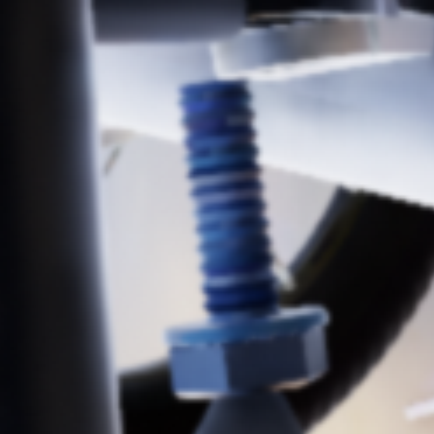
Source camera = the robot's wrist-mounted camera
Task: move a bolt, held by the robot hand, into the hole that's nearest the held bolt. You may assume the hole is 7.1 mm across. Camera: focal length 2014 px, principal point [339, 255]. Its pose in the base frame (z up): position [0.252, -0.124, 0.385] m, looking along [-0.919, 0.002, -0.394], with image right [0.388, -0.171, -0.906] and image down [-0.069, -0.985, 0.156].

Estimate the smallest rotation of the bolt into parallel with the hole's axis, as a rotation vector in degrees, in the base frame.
[0, 0, 0]

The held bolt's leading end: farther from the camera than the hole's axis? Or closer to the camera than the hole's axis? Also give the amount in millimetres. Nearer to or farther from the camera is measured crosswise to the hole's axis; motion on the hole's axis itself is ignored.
Hard to tell from this view: probably between 19.0 mm closer and 2.0 mm closer. A closer look or another angle would help.

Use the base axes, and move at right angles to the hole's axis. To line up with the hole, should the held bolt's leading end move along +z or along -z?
-z

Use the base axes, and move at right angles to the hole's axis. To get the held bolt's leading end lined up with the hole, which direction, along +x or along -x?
-x

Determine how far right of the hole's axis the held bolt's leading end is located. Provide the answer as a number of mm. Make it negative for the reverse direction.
-6.2

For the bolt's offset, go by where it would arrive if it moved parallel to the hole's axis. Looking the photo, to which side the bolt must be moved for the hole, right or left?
Right

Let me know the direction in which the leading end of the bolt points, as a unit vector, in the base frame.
[0.05, 1.00, -0.02]

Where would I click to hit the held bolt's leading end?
[212, 83]

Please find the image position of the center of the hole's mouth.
[294, 66]

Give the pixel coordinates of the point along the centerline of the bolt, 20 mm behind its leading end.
[249, 359]

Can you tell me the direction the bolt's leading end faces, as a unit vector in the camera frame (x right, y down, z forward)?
[-0.13, -0.99, -0.04]

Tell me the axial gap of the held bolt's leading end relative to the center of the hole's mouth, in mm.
1.0 mm

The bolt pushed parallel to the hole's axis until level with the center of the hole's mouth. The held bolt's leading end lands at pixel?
[210, 69]

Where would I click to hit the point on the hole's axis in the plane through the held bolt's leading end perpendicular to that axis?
[296, 79]

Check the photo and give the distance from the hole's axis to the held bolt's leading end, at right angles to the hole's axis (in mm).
11.8 mm
